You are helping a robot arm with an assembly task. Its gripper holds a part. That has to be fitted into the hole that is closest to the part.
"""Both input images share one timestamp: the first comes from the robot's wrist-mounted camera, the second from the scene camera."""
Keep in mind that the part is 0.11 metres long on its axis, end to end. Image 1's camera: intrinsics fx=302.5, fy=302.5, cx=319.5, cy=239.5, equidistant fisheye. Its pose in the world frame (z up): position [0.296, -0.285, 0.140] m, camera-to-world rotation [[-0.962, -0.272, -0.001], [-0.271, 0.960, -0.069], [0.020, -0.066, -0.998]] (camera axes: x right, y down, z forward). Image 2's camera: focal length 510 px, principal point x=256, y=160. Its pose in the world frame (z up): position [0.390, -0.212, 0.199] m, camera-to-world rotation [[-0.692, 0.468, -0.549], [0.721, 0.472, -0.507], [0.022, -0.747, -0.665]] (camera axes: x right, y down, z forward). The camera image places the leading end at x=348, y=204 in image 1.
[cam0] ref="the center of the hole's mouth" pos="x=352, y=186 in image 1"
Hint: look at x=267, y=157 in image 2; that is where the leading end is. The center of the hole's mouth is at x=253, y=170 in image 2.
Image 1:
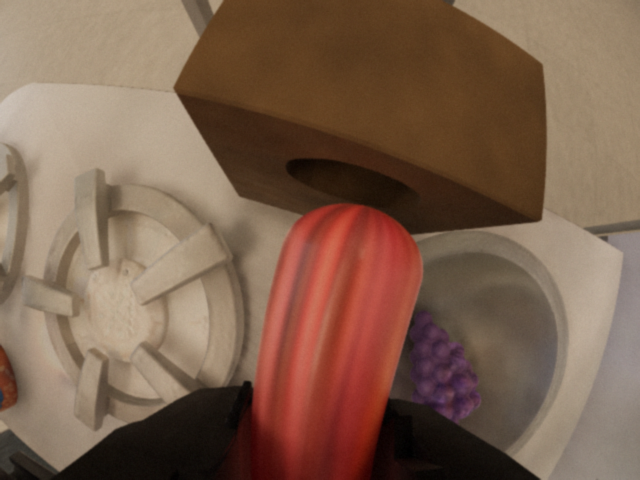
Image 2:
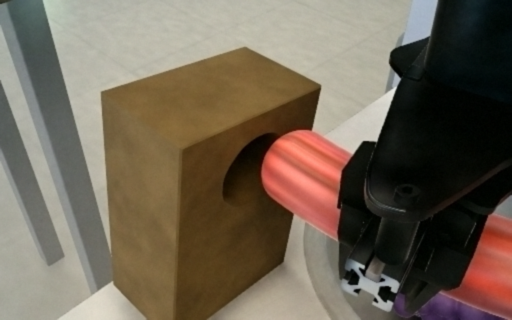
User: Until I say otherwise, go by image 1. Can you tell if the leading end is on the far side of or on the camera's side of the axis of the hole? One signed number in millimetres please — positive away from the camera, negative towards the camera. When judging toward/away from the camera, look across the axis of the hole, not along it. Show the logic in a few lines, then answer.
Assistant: Image 1: leading end at x=348, y=204, hole at x=352, y=186
Image 2: leading end at x=267, y=157, hole at x=253, y=170
Let g be the gap along the axis, d the offset away from image 1's camera, and s the offset to the right in image 1
s ≈ 0.3 mm
In image 1 it looks 3.4 mm out along the axis: 0.96 g + 0.26 d = 3.4
In image 2 it looks -6.1 mm across the axis (down is positive): 0.57 d - 0.82 s = -6.1
Solving: g = 6.3 mm, d = -10.3 mm
So: -10.3
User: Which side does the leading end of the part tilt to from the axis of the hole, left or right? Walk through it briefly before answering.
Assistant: Leading end at x=348, y=204
50 mm back along its center line: x=333, y=447
If it were straight, that would be at x=279, y=442
The difference has a component of 53.1 px right
At about 4.82 px/mm, that's 53.1 / 4.82 = 11.0 mm
Its back end leans asin(11.0 / 50) = 13° that way, so its leading end points left
So: left
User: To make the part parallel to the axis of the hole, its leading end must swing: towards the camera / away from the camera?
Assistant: away
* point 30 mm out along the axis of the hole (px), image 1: x=315, y=318
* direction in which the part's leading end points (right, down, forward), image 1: [0.05, -1.00, 0.05]
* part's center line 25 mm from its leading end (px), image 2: x=335, y=186
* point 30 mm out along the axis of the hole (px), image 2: x=320, y=214
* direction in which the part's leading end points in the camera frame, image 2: [-0.86, -0.37, 0.36]
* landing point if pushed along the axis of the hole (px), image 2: x=253, y=148
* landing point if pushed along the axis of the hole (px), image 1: x=357, y=173
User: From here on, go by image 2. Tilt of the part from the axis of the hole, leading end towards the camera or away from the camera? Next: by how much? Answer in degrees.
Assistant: 9 degrees towards
